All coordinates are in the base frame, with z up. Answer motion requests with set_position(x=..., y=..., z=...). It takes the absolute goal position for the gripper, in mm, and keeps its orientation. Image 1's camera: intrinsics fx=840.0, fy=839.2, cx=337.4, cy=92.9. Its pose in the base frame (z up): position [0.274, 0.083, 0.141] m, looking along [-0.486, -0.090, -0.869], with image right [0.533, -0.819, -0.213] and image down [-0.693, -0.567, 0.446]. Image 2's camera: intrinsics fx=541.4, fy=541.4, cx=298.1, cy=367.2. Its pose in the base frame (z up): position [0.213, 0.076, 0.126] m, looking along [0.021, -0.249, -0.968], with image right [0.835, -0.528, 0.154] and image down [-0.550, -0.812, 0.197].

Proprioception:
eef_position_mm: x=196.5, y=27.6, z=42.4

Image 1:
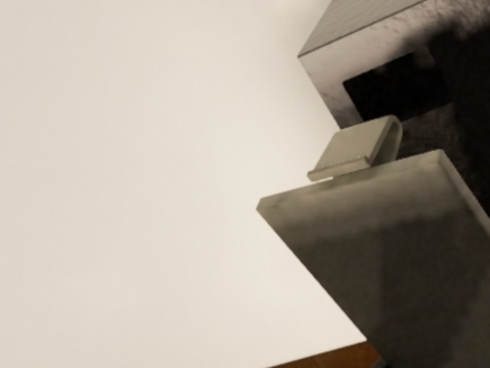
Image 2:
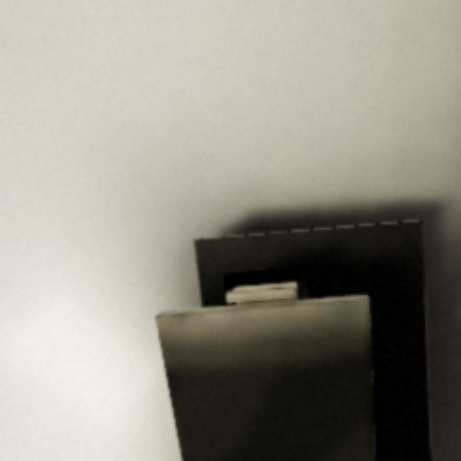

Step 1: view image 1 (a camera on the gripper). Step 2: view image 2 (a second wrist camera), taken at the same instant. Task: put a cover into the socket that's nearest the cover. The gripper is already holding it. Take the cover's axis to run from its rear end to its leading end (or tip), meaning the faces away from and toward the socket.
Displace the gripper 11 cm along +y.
set_position(x=196.5, y=137.6, z=42.4)
